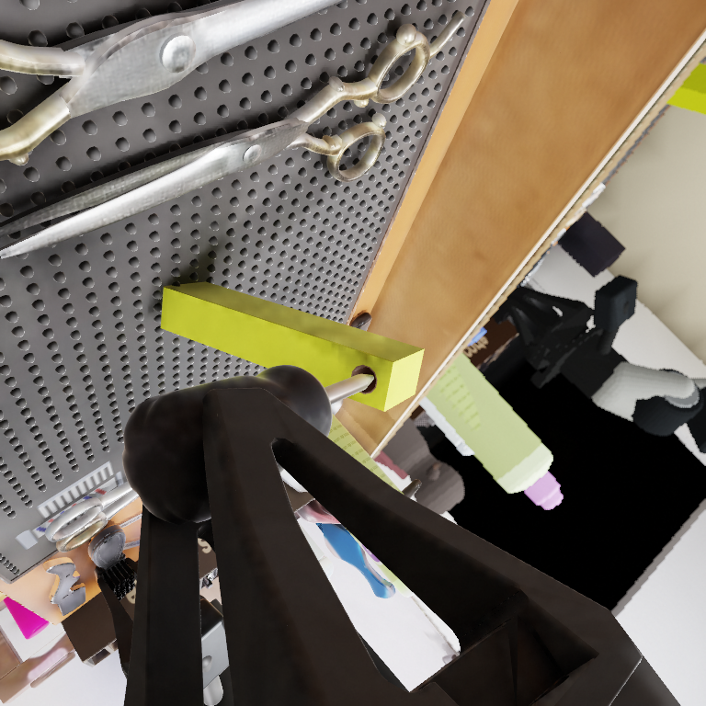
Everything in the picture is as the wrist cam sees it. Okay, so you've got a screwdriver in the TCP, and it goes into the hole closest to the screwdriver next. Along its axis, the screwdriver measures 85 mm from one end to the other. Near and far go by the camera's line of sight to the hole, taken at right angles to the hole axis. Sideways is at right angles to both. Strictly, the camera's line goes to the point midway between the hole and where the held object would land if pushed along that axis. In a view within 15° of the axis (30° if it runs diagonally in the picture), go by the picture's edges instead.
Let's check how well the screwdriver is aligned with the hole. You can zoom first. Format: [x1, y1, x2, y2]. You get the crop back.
[310, 310, 430, 430]
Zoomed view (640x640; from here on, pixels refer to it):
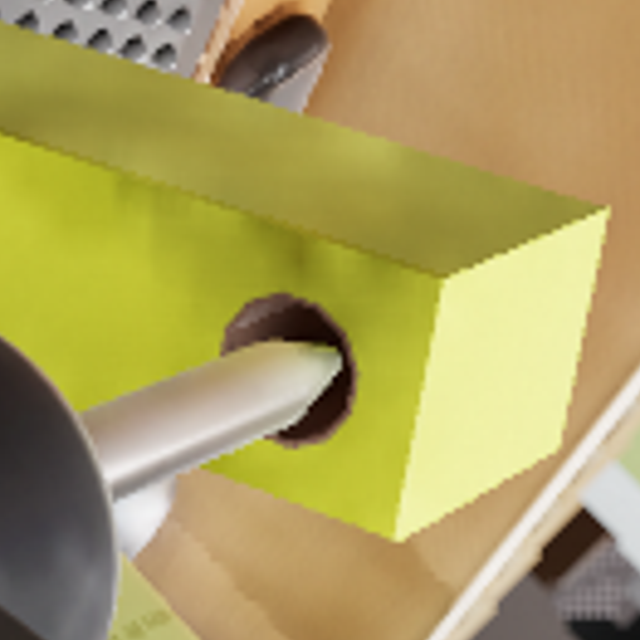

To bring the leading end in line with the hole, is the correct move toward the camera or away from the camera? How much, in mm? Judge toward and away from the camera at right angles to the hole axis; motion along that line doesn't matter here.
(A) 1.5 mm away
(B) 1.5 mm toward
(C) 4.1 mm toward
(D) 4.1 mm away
D

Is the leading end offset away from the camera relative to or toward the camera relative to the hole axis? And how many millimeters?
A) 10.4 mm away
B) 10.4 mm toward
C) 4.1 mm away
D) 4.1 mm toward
D

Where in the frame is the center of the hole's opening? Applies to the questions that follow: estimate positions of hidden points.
(287, 370)

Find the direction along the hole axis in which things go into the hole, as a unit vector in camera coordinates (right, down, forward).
[0.50, -0.18, 0.85]

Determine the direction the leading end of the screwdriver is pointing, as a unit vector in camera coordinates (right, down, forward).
[0.49, -0.16, 0.86]

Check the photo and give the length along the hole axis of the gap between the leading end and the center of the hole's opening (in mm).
1.7 mm

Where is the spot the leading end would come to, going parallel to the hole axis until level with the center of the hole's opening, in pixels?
(346, 352)

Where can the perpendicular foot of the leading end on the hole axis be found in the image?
(273, 377)
